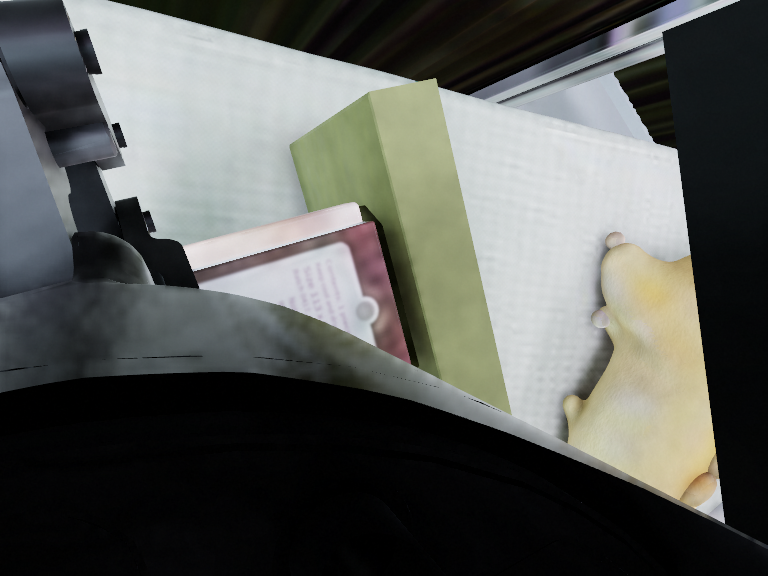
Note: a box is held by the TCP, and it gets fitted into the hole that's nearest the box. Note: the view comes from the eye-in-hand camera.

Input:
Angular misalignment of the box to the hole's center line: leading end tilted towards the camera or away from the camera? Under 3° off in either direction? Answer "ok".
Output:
ok

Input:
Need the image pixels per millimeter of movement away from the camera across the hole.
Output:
1.0

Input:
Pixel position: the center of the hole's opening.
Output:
(388,294)

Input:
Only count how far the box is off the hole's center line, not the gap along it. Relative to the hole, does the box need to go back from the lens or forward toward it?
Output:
Back from the lens, 13.2 mm.

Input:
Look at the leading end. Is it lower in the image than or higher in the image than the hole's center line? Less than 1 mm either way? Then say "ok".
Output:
ok

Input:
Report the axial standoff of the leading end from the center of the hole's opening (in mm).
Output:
7.7

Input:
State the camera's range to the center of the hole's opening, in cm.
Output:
19.7 cm

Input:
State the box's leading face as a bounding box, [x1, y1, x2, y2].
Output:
[349, 201, 412, 381]

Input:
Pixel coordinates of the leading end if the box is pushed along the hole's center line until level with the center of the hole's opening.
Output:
(401,289)

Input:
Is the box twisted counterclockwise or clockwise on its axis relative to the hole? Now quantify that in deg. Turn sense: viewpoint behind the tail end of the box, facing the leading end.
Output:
0.2° counterclockwise

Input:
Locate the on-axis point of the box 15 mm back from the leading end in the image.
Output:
(344,309)

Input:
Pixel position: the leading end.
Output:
(382,296)

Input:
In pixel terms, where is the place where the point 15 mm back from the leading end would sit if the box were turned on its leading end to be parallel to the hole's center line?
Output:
(344,310)
